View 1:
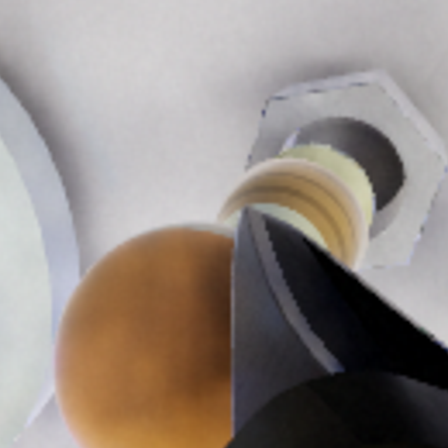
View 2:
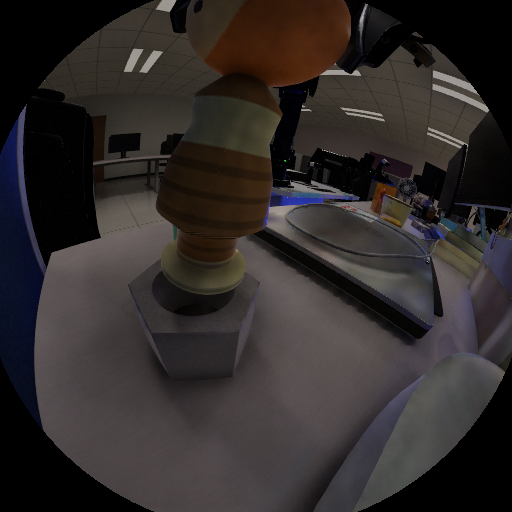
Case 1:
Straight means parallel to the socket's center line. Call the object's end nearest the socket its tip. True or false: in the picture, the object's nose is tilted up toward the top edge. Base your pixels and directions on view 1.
True
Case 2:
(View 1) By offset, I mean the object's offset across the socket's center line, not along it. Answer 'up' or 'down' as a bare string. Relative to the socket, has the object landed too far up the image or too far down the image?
down
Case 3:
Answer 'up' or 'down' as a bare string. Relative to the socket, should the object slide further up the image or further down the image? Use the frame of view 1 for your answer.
up
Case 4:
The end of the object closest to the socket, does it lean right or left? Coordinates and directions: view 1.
It leans right.
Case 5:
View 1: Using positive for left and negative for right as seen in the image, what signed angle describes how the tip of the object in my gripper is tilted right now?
-6°
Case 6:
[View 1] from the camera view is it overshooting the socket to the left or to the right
to the left
